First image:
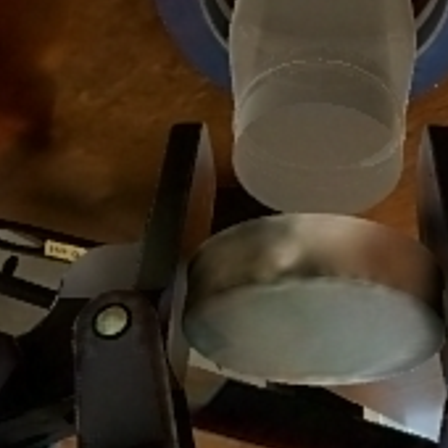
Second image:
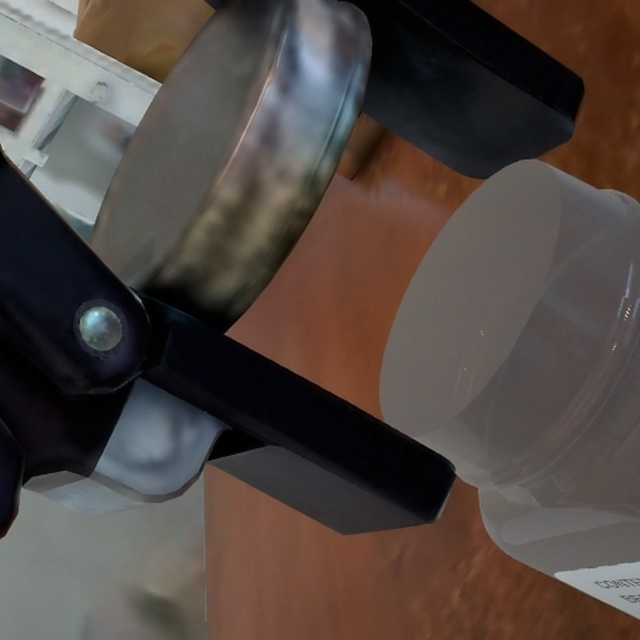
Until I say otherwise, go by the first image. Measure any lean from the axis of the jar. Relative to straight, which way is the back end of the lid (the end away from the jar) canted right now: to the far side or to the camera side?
Far side
